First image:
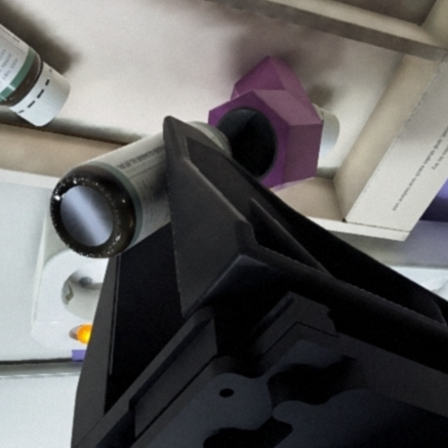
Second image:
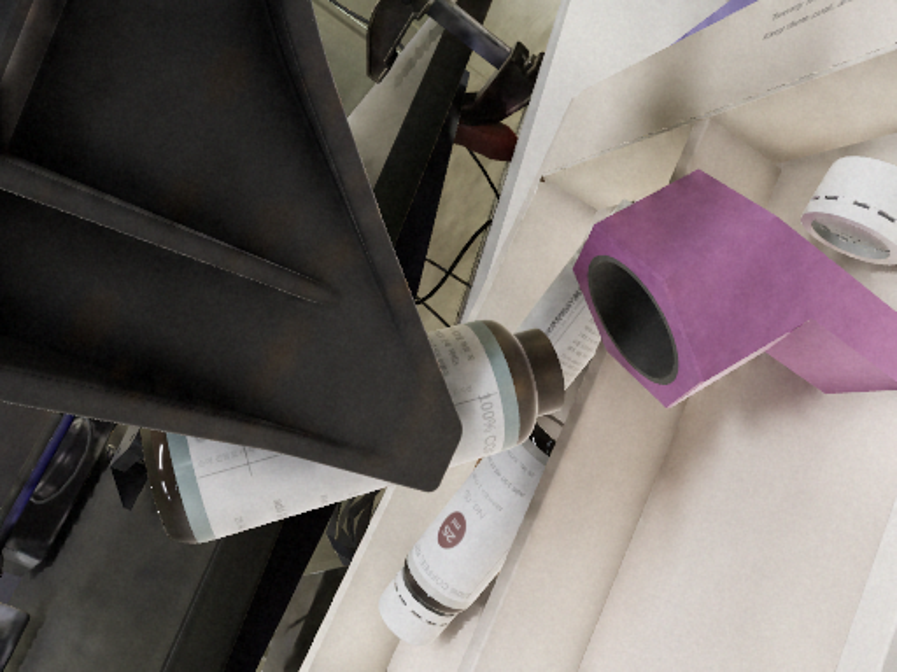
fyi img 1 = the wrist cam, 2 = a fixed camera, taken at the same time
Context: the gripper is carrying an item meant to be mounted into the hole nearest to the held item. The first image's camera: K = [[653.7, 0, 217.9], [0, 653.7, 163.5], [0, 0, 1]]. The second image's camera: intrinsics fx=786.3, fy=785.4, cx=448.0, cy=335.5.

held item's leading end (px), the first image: [210, 151]
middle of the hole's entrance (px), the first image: [244, 145]
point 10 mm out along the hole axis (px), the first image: [228, 147]
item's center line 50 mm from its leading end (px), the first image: [129, 193]
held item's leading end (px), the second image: [544, 369]
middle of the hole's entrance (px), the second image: [630, 320]
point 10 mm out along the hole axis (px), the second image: [587, 345]
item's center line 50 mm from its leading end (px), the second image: [278, 444]
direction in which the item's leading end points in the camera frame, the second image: [0.93, -0.24, 0.26]
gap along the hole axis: 19.8 mm
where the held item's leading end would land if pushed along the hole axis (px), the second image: [632, 320]
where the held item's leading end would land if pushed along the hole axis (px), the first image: [243, 147]

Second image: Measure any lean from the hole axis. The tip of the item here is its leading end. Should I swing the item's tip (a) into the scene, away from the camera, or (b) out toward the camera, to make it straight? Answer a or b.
b

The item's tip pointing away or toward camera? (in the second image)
away

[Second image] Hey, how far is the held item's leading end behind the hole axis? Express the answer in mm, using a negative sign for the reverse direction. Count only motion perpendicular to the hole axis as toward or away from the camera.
-0.8

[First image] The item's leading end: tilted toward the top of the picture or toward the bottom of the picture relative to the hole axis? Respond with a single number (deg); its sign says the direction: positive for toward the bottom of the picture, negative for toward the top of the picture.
-10

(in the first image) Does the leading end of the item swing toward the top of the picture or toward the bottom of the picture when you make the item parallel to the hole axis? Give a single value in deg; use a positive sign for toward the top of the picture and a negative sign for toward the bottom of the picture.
-10
